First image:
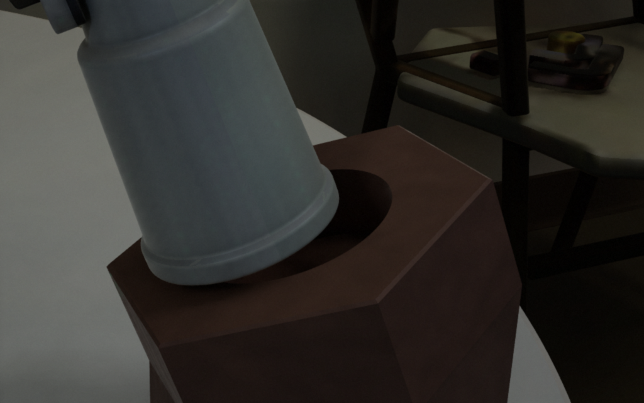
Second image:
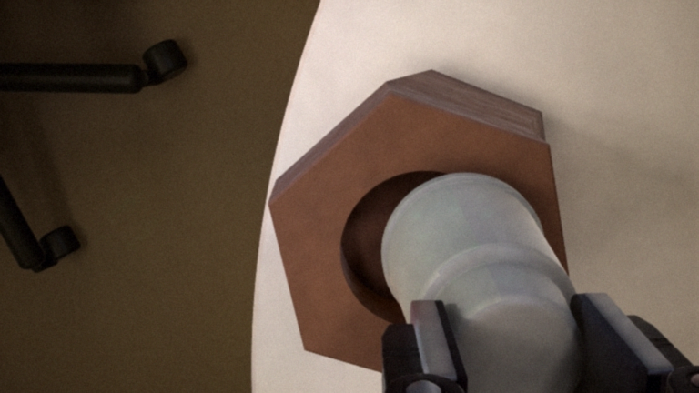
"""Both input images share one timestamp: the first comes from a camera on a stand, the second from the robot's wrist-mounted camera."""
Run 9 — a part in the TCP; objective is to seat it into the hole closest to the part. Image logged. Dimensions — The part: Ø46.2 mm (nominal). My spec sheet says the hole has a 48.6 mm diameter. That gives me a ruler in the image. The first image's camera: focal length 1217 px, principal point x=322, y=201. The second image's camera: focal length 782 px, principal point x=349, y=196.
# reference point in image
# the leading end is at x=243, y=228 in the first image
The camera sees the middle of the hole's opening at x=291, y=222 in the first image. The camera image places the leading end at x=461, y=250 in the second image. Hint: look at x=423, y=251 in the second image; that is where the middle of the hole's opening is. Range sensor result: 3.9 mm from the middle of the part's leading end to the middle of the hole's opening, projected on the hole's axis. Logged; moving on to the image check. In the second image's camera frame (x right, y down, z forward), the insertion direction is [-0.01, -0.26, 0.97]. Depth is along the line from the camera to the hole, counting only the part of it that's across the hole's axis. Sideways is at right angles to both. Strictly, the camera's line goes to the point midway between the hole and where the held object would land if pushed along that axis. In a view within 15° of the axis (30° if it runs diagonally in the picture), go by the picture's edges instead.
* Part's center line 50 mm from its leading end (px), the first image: x=163, y=29
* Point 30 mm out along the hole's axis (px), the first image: x=248, y=108
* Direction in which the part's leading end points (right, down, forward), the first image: [0.31, 0.85, 0.43]
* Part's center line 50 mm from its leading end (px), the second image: x=495, y=321
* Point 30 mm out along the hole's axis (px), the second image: x=434, y=289
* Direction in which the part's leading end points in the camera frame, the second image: [-0.02, -0.26, 0.97]
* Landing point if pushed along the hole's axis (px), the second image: x=459, y=245
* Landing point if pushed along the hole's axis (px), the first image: x=249, y=242
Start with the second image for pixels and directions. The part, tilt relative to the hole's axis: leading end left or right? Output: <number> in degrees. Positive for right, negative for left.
0
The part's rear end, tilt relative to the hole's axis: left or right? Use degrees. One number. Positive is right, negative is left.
0
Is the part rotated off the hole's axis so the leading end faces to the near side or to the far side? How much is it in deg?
0 degrees
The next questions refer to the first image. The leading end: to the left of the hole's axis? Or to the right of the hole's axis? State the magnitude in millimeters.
Left, 10.6 mm
